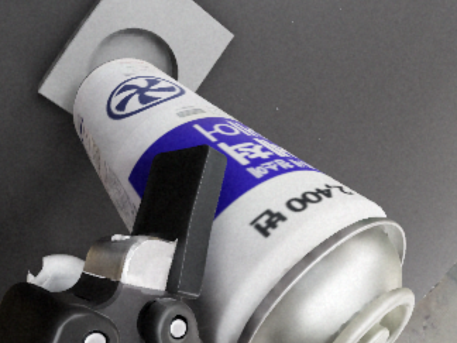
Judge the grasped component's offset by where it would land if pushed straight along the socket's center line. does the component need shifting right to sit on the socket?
yes
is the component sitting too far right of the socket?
no
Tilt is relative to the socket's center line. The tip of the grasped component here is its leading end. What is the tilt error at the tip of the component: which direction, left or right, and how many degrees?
Left, 6°
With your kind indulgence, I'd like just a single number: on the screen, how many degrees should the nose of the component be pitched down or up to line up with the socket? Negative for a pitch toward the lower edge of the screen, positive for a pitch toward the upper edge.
-5°
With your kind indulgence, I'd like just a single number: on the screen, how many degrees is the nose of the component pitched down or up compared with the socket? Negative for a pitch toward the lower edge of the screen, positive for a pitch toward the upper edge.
+5°
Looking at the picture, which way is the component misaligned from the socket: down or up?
Down
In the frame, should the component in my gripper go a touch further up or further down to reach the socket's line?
up
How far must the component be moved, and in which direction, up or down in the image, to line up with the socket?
12.7 mm up
